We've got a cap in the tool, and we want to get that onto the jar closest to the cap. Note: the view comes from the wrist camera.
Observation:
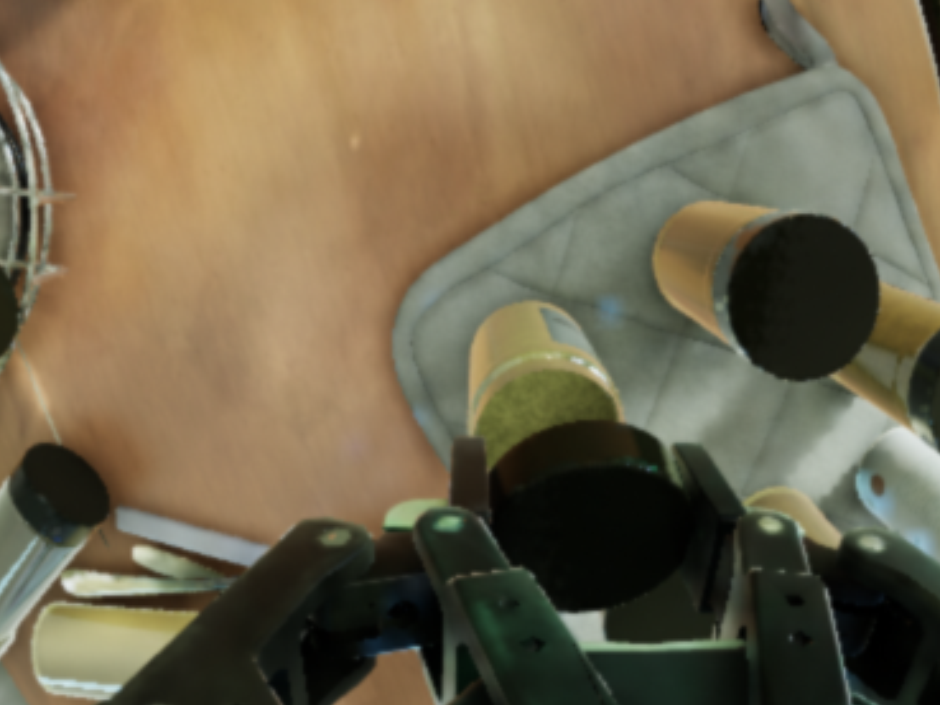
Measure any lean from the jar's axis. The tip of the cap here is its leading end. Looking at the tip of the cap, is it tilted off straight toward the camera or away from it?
Toward
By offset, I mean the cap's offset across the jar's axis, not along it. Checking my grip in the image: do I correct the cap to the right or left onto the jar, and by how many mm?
Left, 3.7 mm
